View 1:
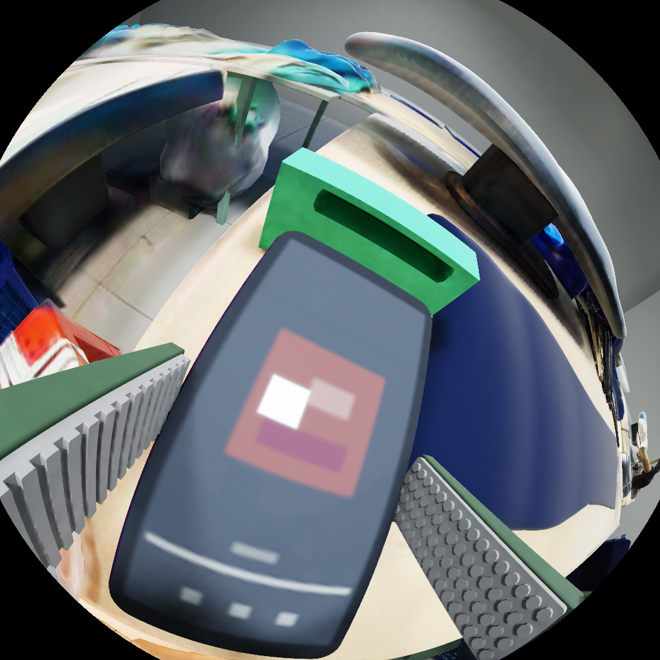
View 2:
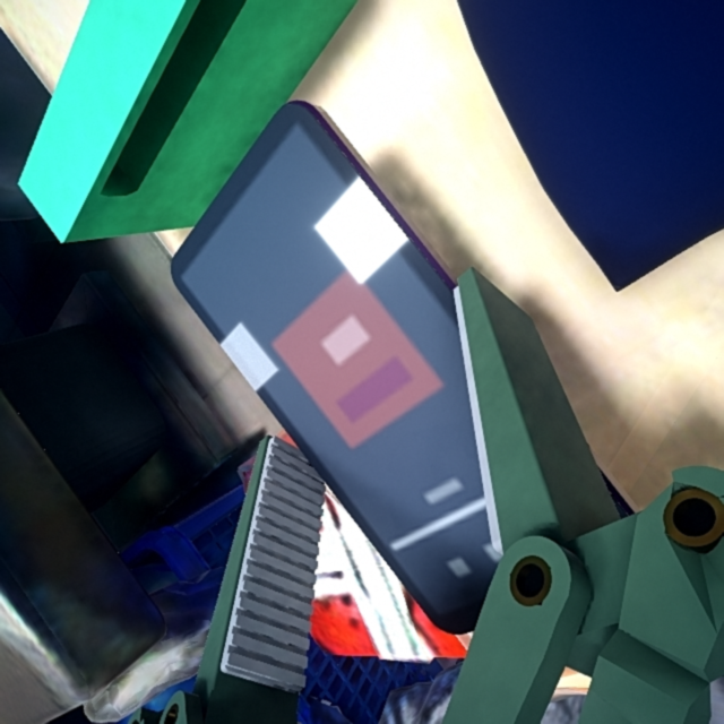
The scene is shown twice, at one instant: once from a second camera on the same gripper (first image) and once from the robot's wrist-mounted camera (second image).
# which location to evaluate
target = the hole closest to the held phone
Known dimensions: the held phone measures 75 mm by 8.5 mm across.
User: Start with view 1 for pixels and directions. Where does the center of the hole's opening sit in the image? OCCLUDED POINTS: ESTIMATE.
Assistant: [386, 237]

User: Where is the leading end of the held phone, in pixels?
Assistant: [362, 270]

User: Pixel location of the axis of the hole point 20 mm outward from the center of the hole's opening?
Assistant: [380, 261]

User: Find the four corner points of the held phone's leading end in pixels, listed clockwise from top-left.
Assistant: [295, 226], [429, 304], [418, 312], [290, 239]

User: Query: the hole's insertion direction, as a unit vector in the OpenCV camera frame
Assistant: [0.30, -0.79, 0.53]

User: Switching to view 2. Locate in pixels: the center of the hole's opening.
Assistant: [170, 97]

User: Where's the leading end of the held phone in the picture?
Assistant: [225, 188]

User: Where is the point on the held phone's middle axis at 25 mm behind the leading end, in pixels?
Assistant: [277, 254]

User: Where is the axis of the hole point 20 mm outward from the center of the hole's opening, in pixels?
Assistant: [211, 151]

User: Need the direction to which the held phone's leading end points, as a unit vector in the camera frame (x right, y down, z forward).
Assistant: [-0.61, -0.79, 0.04]

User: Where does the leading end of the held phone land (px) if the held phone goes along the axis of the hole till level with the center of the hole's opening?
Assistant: [169, 114]

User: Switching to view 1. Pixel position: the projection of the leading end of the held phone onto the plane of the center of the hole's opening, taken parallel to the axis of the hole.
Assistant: [374, 235]

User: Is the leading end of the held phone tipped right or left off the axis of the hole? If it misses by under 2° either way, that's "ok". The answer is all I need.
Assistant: ok

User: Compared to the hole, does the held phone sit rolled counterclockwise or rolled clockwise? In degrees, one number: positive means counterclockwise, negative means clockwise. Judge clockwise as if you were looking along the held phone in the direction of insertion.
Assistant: -1

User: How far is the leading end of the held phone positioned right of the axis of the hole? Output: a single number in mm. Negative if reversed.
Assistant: -6.3

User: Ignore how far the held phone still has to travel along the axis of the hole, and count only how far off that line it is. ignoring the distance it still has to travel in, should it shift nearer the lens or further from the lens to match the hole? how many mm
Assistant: nearer the lens, 1.0 mm

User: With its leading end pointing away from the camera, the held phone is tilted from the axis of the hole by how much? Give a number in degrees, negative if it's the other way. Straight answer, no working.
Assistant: -1

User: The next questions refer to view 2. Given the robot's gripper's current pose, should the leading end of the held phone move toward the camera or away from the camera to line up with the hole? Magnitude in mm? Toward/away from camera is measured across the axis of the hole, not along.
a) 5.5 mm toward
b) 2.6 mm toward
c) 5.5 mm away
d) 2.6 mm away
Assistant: a
